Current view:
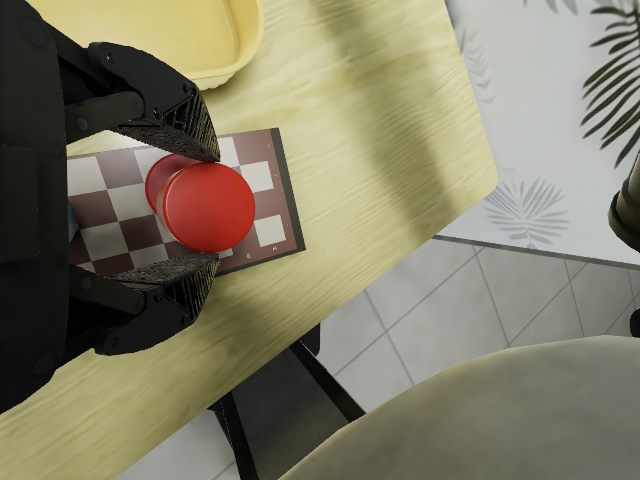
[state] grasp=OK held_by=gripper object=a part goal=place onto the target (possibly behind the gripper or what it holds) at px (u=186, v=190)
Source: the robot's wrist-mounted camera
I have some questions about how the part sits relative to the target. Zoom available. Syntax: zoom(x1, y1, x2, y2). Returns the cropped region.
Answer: zoom(110, 110, 280, 280)
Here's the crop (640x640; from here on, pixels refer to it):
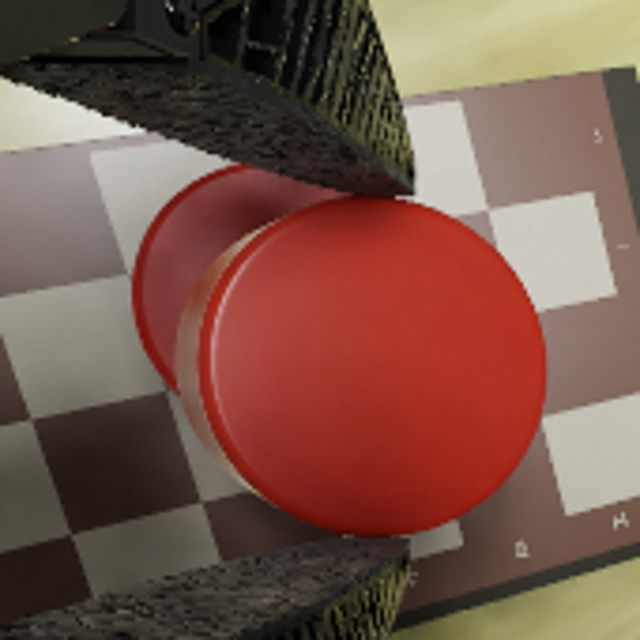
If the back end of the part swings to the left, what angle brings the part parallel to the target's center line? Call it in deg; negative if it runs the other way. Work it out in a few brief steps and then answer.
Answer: Leading end at [337, 366]
30 mm back along its center line: [378, 368]
If it were straight, that would be at [352, 370]
The difference has a component of 25.9 px to the right
At about 6.49 px/mm, that's 25.9 / 6.49 = 4.0 mm
Its back end leans asin(4.0 / 30) = 8° that way, so its leading end points to the left
Answer: 8
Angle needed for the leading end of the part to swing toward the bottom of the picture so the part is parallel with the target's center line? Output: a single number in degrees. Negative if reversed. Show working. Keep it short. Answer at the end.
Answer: Leading end at [337, 366]
30 mm back along its center line: [378, 368]
If it were straight, that would be at [352, 370]
The difference has a component of 1.4 px toward the top of the picture
At about 6.19 px/mm, that's 1.4 / 6.19 = 0.2 mm
Its back end leans asin(0.2 / 30) = 0° that way
Answer: 0
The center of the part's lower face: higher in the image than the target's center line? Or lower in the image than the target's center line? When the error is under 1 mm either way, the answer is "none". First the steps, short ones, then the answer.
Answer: Leading end at [337, 366], target at [289, 301]
Gap along the axis ≈ 18.4 mm
Pushed straight on, it lands at [330, 364]
Its miss has a component of 62.2 px toward the bottom of the picture
Scale that way ≈ 5.15 px/mm
Offset = 62.2 / 5.15 = 12.1 mm
Answer: lower
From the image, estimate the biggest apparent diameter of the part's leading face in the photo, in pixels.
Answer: 309 px
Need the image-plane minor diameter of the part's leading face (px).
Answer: 292 px
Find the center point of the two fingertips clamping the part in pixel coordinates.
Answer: [396, 369]
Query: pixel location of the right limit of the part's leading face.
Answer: [481, 364]
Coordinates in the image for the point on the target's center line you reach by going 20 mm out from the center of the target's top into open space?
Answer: [294, 299]
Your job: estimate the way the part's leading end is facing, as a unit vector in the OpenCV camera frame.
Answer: [-0.54, -0.10, 0.84]
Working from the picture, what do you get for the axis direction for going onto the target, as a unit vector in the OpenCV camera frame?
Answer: [-0.42, -0.12, 0.90]
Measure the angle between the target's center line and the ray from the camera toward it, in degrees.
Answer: 3°
